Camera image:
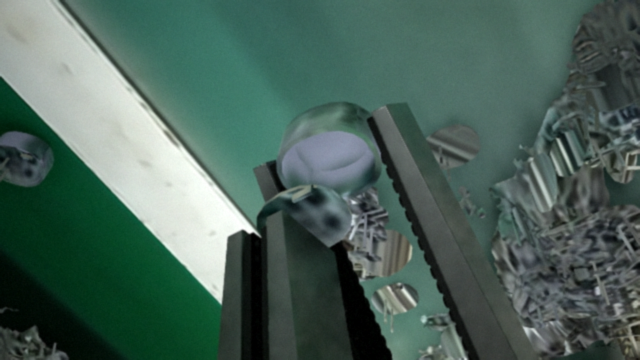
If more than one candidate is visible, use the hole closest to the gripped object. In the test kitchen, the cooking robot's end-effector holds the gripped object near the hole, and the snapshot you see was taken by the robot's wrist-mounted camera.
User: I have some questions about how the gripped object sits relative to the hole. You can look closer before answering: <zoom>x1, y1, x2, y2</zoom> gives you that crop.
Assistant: <zoom>200, 30, 440, 270</zoom>
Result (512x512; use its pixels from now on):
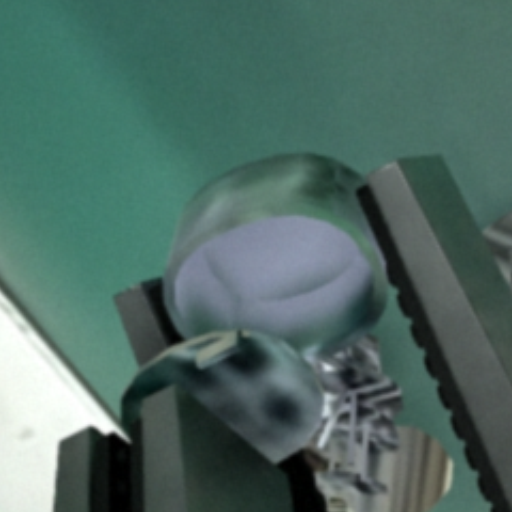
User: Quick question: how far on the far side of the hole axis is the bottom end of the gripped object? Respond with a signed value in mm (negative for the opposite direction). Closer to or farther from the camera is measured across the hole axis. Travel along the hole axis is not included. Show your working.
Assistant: Leading end at (222, 405), hole at (274, 293)
Gap along the axis ≈ 12.5 mm
Pushed straight in, it lands at (232, 339)
Its miss has a component of 50.7 px further from the camera
Scale that way ≈ 6.62 px/mm
Offset = 50.7 / 6.62 = 7.7 mm
Answer: +7.7
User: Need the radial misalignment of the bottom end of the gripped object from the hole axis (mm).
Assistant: 8.8 mm
